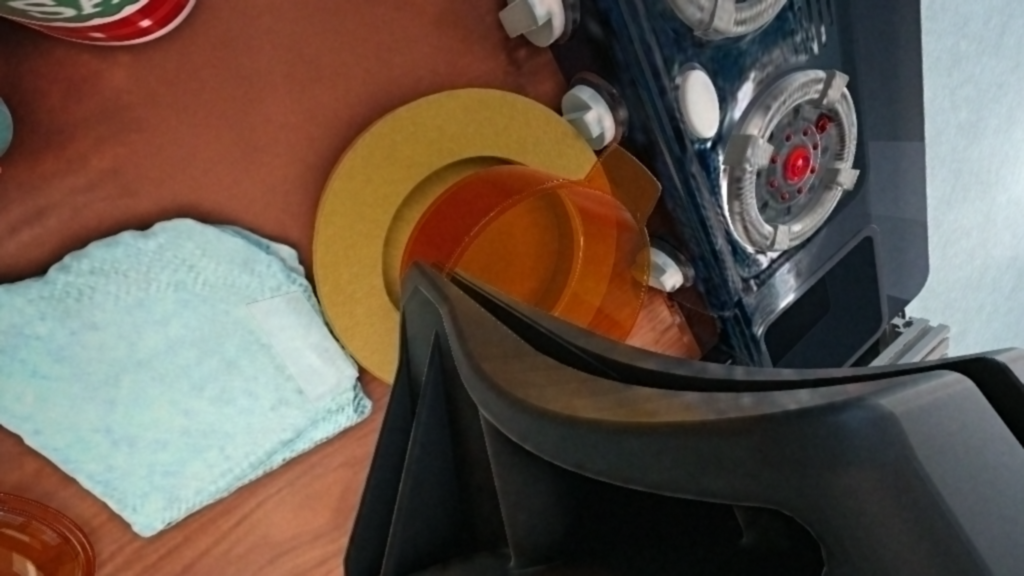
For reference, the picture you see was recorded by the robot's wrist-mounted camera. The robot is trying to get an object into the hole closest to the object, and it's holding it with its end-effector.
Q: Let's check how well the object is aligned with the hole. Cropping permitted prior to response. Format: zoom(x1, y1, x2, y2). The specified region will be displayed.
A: zoom(270, 30, 660, 420)
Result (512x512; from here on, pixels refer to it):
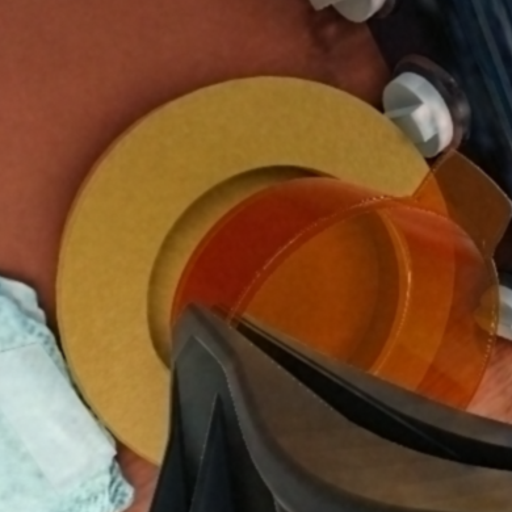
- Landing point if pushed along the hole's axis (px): [286, 302]

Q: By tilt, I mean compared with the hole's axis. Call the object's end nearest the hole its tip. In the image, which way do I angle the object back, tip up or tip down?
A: Tip down
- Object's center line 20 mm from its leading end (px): [337, 342]
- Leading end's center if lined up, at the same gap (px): [301, 317]
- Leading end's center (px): [303, 315]
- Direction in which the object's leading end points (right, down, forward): [-0.50, -0.41, 0.77]

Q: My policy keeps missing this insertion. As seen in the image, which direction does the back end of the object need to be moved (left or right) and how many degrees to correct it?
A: Left, 7 degrees

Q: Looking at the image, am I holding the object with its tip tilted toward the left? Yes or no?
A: Yes
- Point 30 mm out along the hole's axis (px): [321, 331]
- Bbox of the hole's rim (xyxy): [147, 165, 399, 424]
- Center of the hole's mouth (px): [284, 304]
